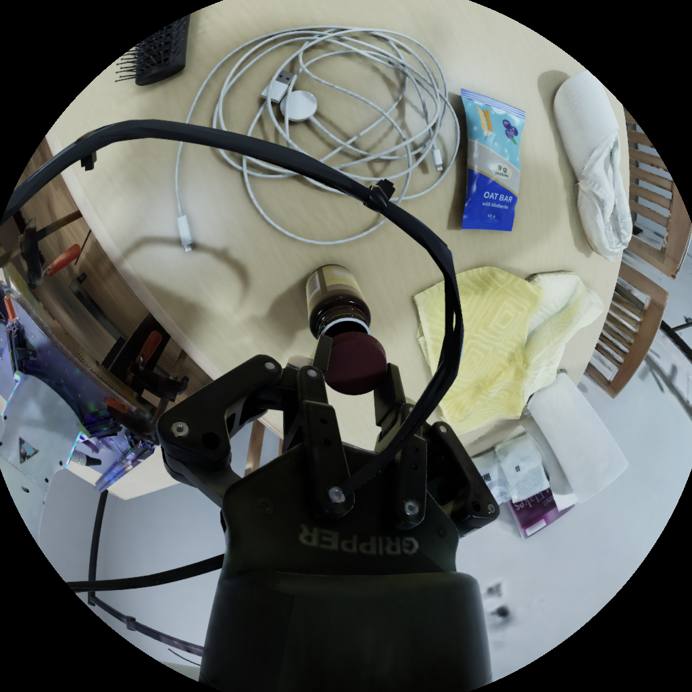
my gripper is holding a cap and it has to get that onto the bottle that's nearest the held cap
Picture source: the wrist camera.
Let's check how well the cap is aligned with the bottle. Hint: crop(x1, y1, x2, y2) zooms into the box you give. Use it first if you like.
crop(300, 290, 410, 400)
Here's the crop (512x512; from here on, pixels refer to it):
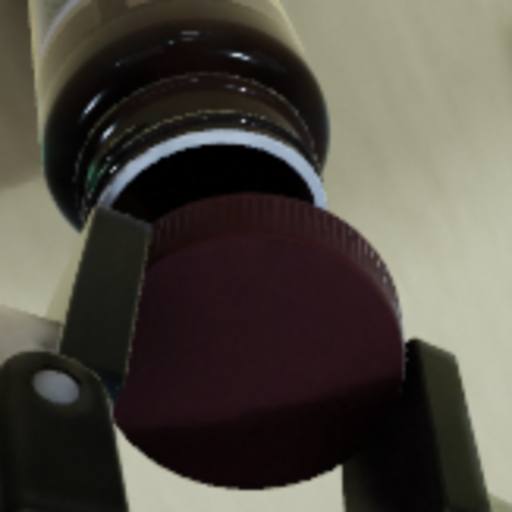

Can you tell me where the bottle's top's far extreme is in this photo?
[235, 320]

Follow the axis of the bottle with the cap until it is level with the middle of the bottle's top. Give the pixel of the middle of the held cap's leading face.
[227, 249]

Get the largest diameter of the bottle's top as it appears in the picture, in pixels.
243 px

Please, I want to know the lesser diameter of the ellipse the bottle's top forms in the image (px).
188 px

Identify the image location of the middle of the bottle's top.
[211, 234]

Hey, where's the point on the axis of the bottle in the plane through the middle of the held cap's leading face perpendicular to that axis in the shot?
[232, 313]

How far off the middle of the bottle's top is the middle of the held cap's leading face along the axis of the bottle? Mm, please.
17.4 mm

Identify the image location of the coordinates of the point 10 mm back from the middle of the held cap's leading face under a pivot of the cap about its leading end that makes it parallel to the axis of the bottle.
[264, 379]

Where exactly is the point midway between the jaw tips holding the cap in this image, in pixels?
[248, 331]

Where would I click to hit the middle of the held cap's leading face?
[249, 328]

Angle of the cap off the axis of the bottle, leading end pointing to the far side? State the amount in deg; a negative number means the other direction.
12

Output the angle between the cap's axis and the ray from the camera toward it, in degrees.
33 degrees

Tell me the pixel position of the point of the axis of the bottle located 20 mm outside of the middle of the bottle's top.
[236, 326]

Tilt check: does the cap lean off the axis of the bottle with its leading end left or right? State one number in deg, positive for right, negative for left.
9
